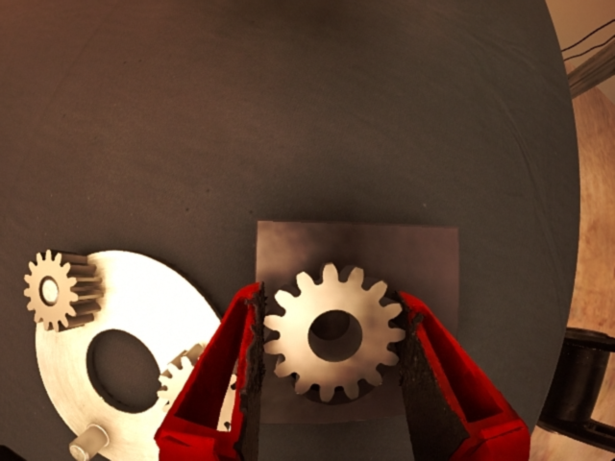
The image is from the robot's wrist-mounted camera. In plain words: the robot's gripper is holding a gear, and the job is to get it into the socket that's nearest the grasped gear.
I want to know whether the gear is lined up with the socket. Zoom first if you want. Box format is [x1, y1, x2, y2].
[120, 111, 470, 461]
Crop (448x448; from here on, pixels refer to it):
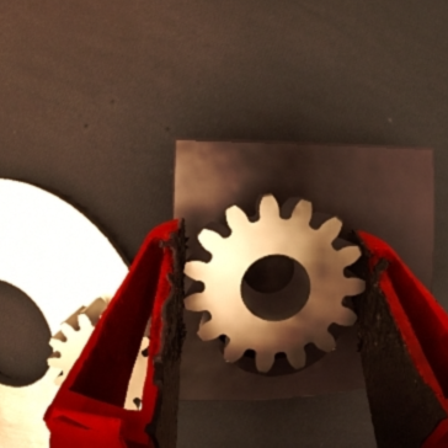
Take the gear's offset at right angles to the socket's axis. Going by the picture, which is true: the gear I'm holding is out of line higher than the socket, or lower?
higher
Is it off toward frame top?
Yes
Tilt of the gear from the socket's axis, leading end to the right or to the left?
right
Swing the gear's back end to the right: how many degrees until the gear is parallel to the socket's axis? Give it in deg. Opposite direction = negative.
6
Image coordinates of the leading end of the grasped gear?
(268, 268)
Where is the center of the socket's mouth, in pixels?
(279, 313)
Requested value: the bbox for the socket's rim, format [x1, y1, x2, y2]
[209, 245, 345, 375]
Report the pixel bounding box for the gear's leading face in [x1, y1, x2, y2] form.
[195, 194, 340, 336]
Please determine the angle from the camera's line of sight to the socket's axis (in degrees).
20°
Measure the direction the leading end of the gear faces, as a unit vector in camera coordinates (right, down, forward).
[0.01, 0.11, 0.99]
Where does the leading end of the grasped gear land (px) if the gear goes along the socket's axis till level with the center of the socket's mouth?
(260, 261)
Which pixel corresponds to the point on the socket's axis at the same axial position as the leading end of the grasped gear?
(289, 326)
